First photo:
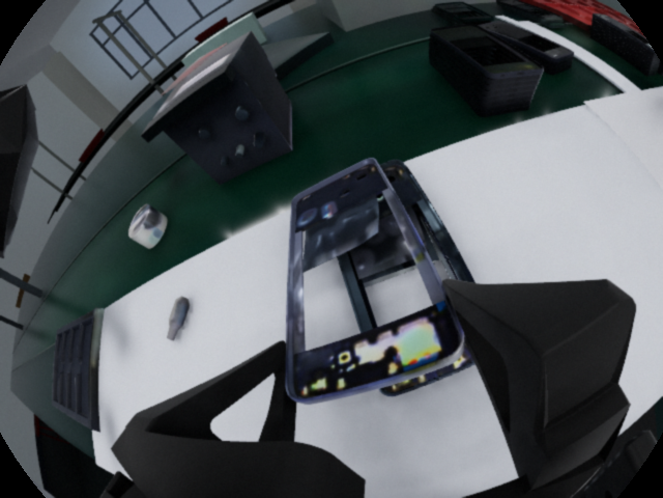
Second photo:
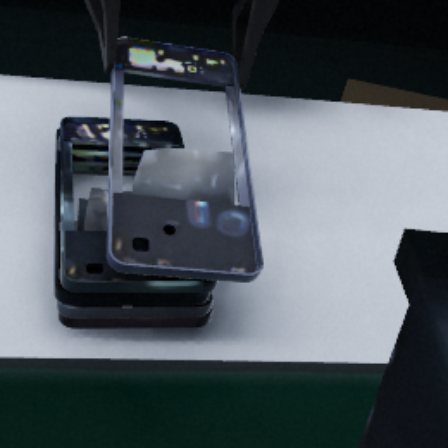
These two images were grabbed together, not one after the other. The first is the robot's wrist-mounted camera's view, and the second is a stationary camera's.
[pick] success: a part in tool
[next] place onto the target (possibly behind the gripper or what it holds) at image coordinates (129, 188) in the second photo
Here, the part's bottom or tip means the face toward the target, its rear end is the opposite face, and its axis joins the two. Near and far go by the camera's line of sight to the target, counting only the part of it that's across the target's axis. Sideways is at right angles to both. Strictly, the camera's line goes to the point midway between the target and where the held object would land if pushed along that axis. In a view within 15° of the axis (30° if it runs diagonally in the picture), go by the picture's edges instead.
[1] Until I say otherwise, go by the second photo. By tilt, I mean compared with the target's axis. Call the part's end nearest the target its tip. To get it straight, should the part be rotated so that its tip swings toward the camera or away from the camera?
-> Toward the camera
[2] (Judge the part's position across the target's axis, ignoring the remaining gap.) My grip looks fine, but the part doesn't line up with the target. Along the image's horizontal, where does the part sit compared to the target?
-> To the right of it.
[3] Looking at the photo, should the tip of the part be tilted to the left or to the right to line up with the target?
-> To the right.
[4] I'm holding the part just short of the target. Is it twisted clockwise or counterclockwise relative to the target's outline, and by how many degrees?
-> Clockwise, 2 degrees.
